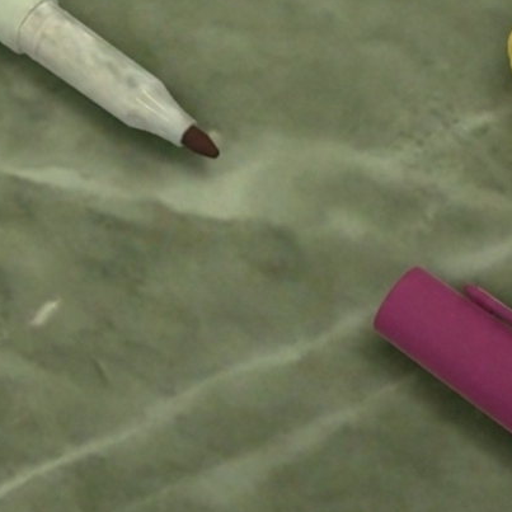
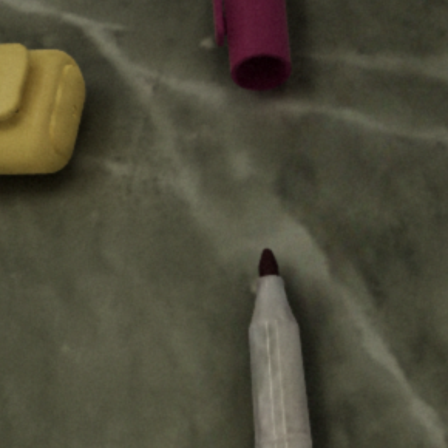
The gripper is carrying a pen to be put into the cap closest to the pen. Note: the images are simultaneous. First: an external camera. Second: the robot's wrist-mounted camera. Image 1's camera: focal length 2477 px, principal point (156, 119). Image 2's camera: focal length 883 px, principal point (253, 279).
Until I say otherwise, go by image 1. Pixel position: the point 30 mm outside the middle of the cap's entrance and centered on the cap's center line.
(228, 177)

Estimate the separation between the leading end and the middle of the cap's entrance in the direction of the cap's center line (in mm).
34 mm

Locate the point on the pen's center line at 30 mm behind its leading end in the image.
(61, 43)

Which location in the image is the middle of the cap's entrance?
(396, 297)

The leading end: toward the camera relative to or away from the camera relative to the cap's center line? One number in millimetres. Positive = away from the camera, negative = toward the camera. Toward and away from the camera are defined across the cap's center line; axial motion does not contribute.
2

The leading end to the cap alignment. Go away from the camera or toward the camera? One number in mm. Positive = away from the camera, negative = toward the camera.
-2

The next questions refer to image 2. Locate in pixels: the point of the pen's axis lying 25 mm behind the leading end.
(279, 396)

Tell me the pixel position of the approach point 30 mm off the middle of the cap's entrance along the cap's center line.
(275, 223)

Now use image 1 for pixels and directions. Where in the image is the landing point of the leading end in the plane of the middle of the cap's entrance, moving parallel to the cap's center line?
(406, 289)

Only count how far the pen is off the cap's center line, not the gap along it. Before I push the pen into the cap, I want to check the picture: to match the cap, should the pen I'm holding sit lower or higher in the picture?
lower

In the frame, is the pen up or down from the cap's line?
It's up from the line in the frame.

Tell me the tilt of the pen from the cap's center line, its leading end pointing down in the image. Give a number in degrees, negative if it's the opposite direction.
0

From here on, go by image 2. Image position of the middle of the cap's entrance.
(261, 73)

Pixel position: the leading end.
(266, 249)

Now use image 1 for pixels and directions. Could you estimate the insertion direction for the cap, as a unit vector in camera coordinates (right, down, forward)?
[0.76, 0.54, -0.36]

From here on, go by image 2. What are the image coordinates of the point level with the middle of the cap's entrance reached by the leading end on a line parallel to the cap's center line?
(251, 79)

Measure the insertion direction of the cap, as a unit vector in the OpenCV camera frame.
[-0.07, -0.91, 0.40]

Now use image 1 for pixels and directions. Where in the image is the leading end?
(218, 156)

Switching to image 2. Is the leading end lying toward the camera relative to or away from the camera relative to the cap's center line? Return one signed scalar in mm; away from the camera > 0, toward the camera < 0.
2
